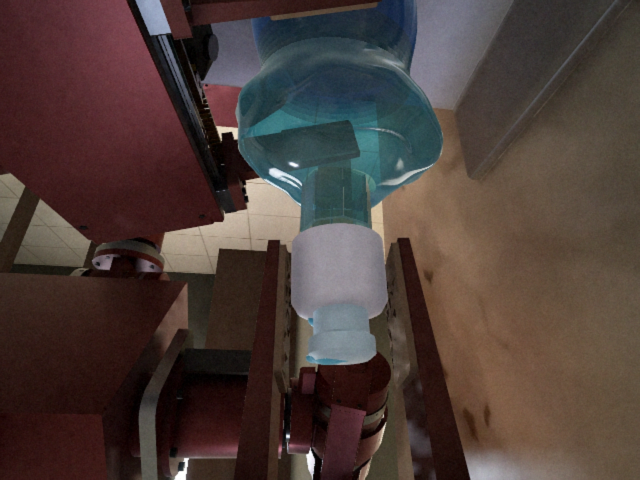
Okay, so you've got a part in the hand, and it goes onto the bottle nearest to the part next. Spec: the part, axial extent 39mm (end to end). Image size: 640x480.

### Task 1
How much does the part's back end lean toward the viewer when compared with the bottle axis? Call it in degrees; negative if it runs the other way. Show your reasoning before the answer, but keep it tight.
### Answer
If it were straight, the part would be seen about 63° from end-on
It's seen about 63° from end-on
Its back end leans 63 - 63 = 0°
Answer: 0
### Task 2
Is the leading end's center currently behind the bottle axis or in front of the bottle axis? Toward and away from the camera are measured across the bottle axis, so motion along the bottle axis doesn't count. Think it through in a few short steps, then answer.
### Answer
Leading end at [337, 246], bottle at [336, 234]
Gap along the axis ≈ 5.4 mm
Pushed straight on, it lands at [336, 232]
Its miss has a component of 2.2 px toward the viewer
Scale that way ≈ 1.38 px/mm
Offset = 2.2 / 1.38 = 1.6 mm
Answer: In front
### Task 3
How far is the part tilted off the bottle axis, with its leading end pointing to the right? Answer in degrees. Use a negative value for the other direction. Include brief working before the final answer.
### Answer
Leading end at [337, 246]
30 mm back along its center line: [340, 333]
If it were straight, that would be at [338, 333]
The difference has a component of 2.5 px to the right
At about 3.28 px/mm, that's 2.5 / 3.28 = 0.8 mm
Its back end leans asin(0.8 / 30) = 2° that way, so its leading end points to the left
Answer: -2
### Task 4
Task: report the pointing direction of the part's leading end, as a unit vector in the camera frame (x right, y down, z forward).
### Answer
[-0.02, -0.89, 0.46]
